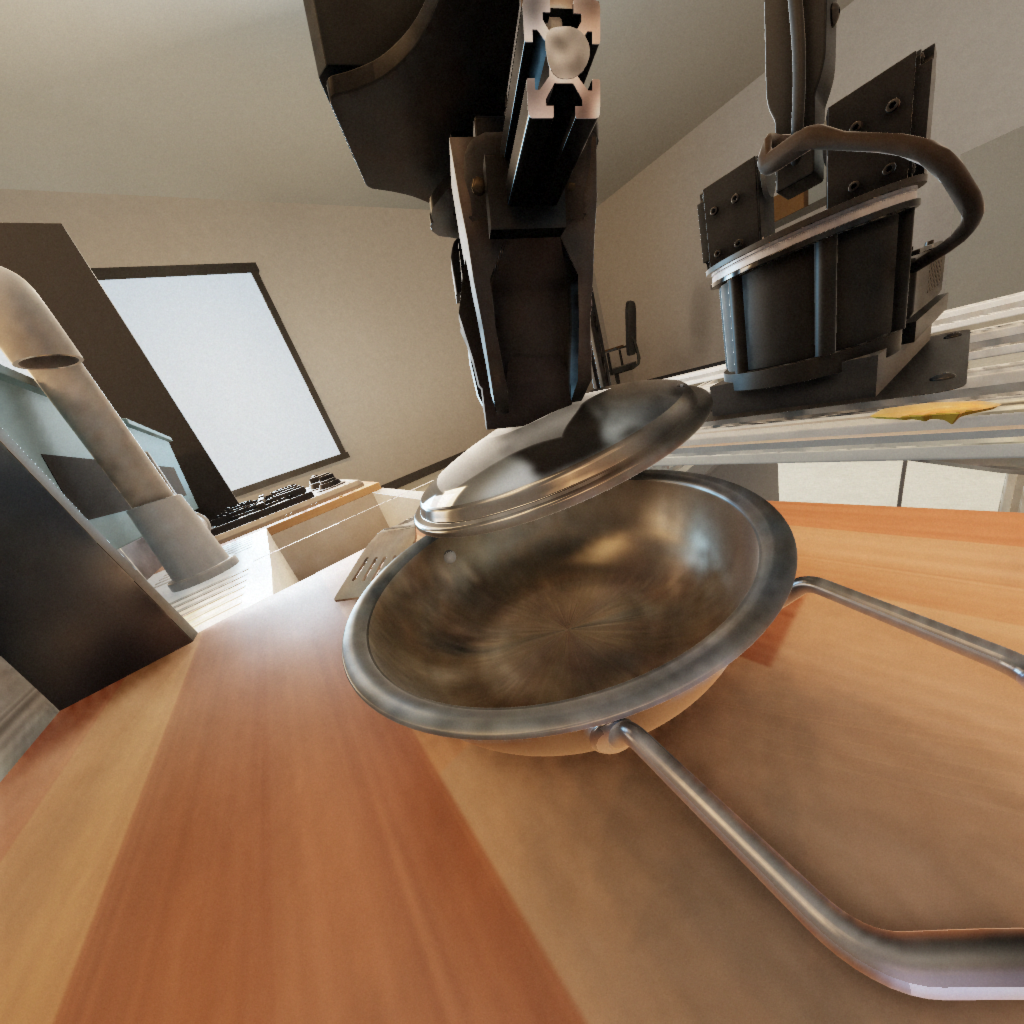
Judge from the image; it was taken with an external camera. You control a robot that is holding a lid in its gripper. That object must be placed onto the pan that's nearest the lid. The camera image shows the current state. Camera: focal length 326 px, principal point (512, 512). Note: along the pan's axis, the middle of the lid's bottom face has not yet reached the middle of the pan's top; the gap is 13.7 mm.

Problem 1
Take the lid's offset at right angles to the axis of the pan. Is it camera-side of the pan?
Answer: No.
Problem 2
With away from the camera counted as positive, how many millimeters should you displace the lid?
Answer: -28.7 mm
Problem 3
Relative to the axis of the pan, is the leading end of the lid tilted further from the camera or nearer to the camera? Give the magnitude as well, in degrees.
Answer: further, 1.8 degrees
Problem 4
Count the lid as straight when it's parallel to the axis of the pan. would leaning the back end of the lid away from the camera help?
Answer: yes
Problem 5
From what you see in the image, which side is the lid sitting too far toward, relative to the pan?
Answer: The right
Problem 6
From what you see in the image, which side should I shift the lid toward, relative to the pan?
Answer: The left
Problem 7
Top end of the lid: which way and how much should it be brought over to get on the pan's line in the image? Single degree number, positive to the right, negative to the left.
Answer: 7.0°
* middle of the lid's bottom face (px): (547, 456)
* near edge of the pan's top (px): (572, 729)
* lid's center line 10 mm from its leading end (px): (535, 426)
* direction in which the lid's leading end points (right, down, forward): [0.41, 0.84, 0.34]
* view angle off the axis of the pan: 64.8 degrees
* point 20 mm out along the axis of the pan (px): (516, 464)
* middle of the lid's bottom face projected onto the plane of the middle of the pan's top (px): (558, 495)
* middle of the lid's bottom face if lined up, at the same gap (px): (524, 489)
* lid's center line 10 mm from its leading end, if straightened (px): (538, 425)
